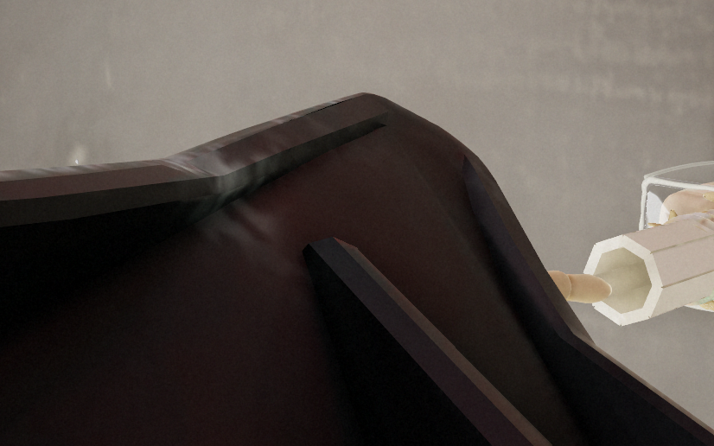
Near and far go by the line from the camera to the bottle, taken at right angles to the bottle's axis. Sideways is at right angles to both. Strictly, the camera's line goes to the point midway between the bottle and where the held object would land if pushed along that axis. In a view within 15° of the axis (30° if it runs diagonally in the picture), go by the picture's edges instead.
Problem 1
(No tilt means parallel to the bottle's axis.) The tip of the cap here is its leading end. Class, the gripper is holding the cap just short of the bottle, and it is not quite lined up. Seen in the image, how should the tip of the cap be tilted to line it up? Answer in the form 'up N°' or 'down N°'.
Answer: up 10°
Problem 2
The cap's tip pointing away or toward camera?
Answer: away
